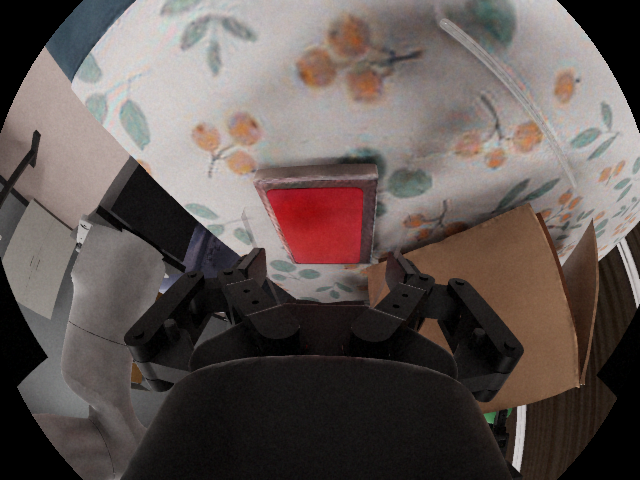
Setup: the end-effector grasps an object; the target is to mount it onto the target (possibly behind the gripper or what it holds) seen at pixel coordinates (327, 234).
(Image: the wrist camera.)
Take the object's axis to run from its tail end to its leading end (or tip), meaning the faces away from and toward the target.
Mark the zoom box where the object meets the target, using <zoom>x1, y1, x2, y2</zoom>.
<zoom>190, 70, 450, 330</zoom>
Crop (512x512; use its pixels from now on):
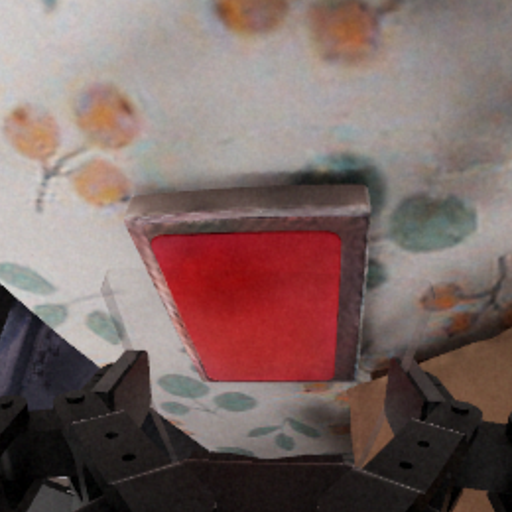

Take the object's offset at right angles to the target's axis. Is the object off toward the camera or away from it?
toward

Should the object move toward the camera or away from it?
away

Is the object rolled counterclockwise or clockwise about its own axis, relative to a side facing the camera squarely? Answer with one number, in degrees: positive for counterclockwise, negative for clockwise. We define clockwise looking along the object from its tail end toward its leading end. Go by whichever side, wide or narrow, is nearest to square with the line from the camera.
-1

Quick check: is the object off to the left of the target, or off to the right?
It's off to the right.

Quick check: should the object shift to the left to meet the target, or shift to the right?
It should shift to the left.

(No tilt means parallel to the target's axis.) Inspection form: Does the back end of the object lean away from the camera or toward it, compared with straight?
The back end leans 5° toward the camera.

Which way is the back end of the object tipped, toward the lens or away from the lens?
Toward the lens

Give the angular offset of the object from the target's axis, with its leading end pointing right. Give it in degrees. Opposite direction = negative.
-1

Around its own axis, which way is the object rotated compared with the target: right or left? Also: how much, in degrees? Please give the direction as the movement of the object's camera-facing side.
Right, 6°

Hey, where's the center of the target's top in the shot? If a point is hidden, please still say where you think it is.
(269, 323)

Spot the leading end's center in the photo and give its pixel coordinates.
(270, 400)

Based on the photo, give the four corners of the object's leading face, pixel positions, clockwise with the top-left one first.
(104, 268), (447, 278), (356, 465), (178, 460)

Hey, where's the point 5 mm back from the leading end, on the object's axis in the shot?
(270, 413)

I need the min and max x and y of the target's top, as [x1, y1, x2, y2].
[136, 217, 378, 383]

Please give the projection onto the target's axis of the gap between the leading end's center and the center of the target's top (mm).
41.4 mm

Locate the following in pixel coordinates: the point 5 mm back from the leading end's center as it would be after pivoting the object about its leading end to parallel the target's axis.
(270, 414)

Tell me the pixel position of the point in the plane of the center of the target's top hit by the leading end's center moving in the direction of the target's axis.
(274, 303)
